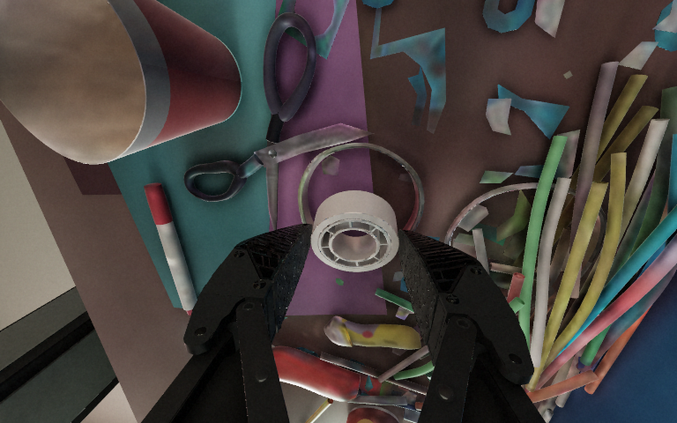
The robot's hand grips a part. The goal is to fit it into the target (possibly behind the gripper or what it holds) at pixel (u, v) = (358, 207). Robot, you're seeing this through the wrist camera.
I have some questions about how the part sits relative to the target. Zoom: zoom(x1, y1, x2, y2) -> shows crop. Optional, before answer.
zoom(230, 130, 470, 370)
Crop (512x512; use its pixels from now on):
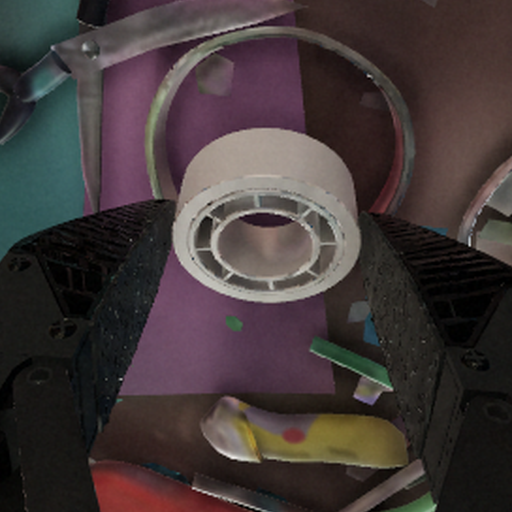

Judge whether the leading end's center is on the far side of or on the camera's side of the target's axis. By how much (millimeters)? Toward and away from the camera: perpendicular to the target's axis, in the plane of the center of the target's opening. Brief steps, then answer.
Leading end at (267, 196), target at (273, 164)
Gap along the axis ≈ 12.3 mm
Pushed straight in, it lands at (271, 180)
Its miss has a component of 16.4 px away from the camera
Scale that way ≈ 2.85 px/mm
Offset = 16.4 / 2.85 = 5.8 mm
So: far side, 5.8 mm

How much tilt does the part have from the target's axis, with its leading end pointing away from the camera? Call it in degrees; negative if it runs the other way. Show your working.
If it were straight, the part would be seen about 26° from end-on
It's seen about 43° from end-on
Its rear end leans 43 - 26 = 17° away from the camera, so its leading end points towards the camera
So: -17

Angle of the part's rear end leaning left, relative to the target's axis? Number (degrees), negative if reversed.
-8
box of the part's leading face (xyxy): [182, 127, 354, 252]
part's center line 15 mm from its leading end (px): (265, 232)
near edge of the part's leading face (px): (288, 129)
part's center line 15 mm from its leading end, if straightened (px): (261, 219)
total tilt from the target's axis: 19°
